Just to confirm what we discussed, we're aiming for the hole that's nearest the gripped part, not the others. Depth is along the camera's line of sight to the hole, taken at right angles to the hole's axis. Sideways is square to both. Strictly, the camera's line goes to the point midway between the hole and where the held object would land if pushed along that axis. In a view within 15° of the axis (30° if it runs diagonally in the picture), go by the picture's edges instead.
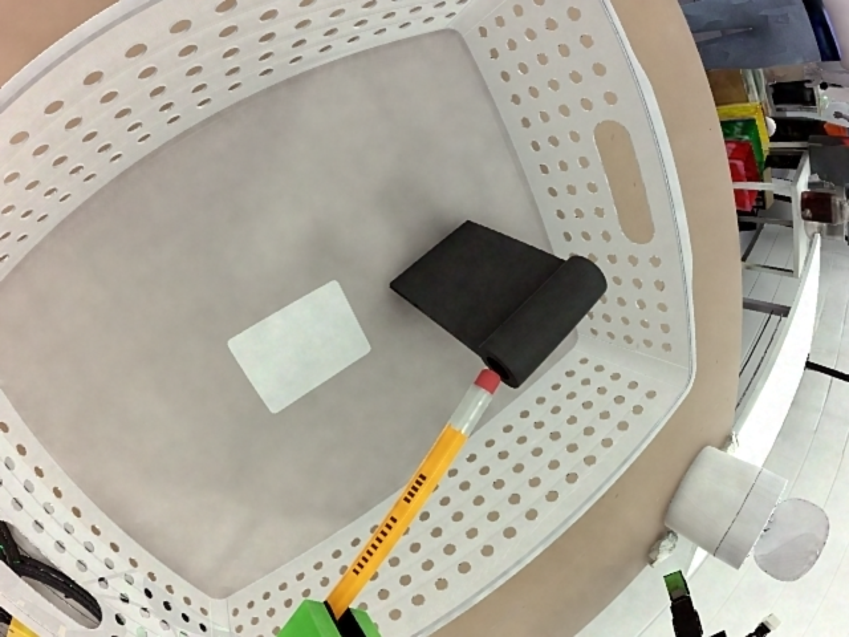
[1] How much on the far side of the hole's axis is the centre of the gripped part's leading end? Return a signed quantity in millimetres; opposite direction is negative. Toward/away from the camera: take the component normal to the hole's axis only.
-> -5
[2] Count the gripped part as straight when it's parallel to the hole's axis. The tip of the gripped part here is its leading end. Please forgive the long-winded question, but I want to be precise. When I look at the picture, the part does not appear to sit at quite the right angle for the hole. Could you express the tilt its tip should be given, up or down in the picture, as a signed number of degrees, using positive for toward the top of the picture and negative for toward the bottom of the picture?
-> -15°
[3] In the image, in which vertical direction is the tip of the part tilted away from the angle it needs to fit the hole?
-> Up
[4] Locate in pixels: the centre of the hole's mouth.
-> (497, 368)
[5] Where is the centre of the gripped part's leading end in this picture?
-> (493, 372)
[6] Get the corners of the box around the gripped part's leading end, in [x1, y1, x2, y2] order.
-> [483, 366, 502, 378]
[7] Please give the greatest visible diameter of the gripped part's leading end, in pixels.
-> 22
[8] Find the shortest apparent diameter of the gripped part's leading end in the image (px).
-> 4
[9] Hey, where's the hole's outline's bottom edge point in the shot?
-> (508, 379)
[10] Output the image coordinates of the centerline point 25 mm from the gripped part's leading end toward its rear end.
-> (447, 445)
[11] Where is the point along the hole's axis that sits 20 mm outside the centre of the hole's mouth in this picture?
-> (451, 413)
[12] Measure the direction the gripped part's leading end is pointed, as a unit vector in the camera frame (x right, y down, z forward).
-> [0.54, -0.82, 0.21]
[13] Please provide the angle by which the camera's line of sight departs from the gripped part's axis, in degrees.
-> 80
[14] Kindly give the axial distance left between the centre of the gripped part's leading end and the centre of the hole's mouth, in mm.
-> 3
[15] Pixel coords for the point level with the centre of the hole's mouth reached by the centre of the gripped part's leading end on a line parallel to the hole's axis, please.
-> (500, 365)
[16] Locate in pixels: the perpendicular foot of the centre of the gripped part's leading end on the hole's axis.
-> (490, 375)
